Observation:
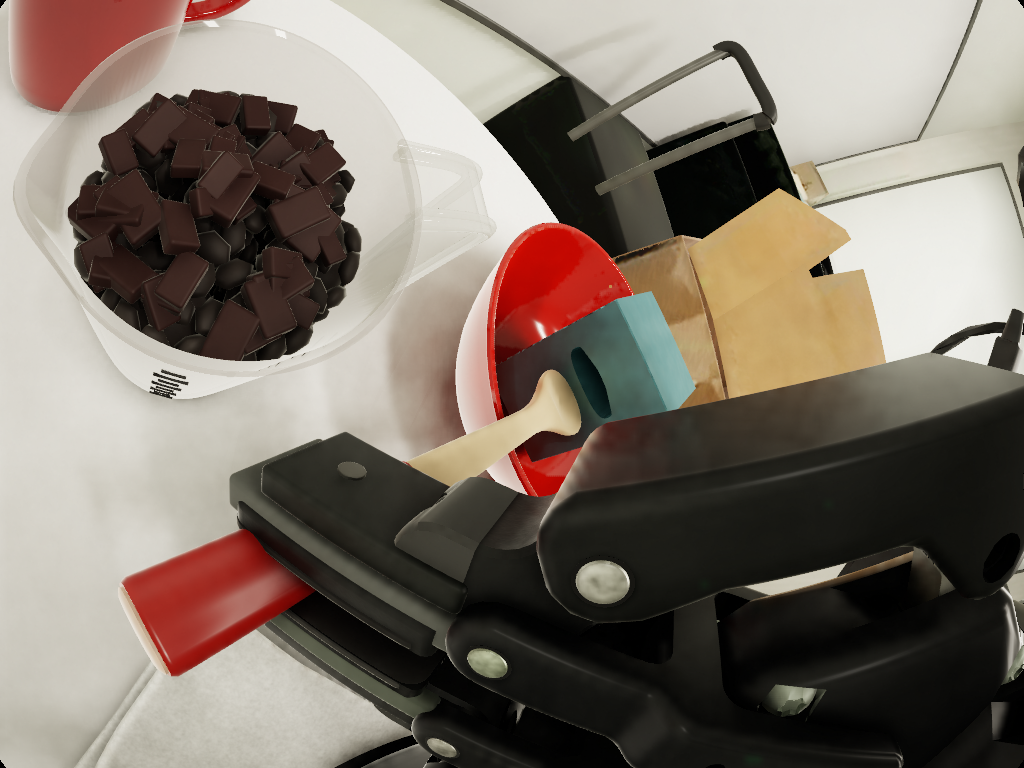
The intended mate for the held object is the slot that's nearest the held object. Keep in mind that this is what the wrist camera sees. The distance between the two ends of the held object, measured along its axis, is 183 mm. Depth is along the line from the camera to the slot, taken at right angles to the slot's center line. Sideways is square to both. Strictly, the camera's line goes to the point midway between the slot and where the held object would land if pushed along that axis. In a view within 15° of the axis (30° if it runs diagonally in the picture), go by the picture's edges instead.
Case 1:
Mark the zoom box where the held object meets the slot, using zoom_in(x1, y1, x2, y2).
zoom_in(400, 320, 690, 610)
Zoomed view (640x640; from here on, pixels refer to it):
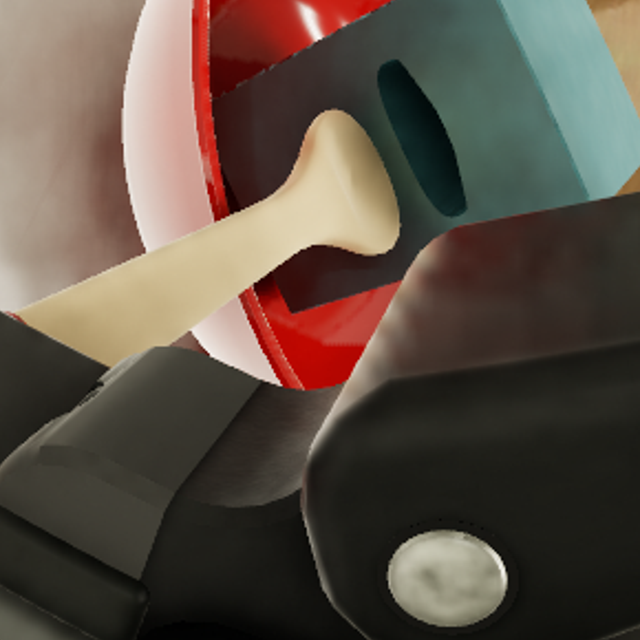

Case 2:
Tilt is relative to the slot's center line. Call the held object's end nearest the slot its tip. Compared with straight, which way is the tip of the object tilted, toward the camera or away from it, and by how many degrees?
Away from the camera, 14°

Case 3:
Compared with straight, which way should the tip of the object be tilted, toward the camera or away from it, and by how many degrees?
Toward the camera, 14°

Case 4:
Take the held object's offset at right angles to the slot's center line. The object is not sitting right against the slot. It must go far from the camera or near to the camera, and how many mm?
Near to the camera, by 12.7 mm.

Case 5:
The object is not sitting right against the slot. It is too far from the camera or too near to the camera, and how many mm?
Too far from the camera, by 12.7 mm.
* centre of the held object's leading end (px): [378, 168]
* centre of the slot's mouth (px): [423, 138]
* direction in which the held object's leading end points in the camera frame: [0.42, -0.15, 0.90]
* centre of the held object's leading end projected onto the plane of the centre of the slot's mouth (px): [379, 167]
